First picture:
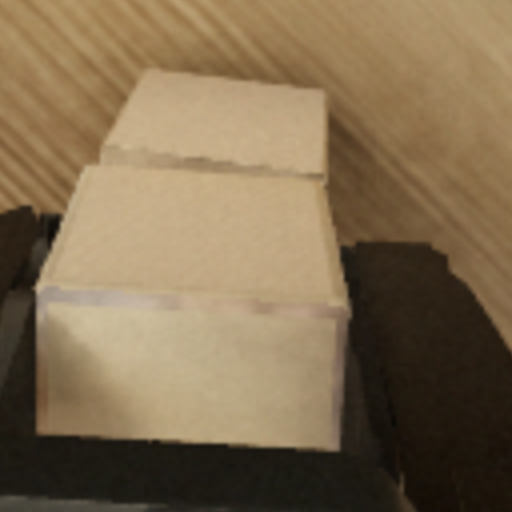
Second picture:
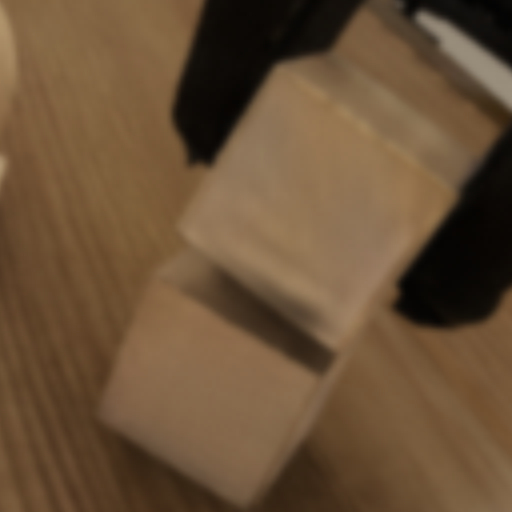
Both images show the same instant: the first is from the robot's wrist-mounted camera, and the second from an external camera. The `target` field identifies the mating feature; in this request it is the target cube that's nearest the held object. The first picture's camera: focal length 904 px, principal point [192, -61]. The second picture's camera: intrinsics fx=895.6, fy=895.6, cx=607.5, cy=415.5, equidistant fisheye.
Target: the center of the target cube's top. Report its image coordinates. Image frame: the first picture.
[203, 257]
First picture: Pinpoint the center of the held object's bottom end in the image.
[199, 283]
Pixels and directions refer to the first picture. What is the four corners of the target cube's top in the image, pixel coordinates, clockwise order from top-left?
[99, 144], [327, 174], [306, 369], [90, 334]
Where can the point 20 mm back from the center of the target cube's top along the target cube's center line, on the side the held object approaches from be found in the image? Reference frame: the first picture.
[179, 354]
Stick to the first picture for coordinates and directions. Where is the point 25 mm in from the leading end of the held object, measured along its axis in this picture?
[190, 413]
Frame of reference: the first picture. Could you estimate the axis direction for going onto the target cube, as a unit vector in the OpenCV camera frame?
[0.15, -0.21, 0.97]
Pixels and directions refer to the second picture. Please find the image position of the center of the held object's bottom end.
[285, 264]
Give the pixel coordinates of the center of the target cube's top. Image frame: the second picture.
[271, 290]
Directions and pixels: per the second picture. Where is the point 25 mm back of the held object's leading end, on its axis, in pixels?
[374, 133]
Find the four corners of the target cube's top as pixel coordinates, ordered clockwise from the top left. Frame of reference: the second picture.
[150, 271], [230, 218], [377, 307], [323, 378]
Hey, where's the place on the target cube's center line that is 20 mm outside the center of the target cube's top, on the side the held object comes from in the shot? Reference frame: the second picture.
[325, 183]
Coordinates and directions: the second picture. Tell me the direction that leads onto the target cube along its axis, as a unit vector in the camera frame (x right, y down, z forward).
[-0.55, 0.73, 0.40]
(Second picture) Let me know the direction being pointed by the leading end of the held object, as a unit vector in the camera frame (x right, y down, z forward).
[-0.63, 0.71, 0.31]
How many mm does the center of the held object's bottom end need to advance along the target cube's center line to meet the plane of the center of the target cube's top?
5.4 mm
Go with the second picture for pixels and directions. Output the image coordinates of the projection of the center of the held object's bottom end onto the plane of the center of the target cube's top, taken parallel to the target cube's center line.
[271, 292]
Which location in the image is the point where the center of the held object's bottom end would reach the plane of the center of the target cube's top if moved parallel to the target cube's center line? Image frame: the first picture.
[205, 260]
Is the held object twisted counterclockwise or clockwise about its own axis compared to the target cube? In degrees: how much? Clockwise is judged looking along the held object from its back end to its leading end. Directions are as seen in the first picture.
Counterclockwise, 1°
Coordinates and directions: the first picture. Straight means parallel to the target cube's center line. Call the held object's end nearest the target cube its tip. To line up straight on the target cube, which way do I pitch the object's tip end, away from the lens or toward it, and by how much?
Toward the lens, 5°
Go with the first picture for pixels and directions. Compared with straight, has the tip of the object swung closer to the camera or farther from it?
farther
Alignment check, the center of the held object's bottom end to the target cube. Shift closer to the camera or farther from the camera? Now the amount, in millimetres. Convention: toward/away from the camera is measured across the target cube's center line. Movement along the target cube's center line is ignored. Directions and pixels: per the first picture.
Closer, 0.4 mm
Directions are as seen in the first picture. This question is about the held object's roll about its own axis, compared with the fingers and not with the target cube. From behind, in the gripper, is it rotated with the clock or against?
with
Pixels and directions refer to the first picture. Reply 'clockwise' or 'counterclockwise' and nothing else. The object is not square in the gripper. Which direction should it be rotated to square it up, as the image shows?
counterclockwise
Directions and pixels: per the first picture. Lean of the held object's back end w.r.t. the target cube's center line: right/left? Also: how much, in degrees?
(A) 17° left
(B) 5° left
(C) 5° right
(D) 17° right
C
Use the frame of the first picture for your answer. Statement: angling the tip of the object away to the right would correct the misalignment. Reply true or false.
true
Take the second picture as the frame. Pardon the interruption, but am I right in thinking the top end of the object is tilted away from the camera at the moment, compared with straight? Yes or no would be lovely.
Yes
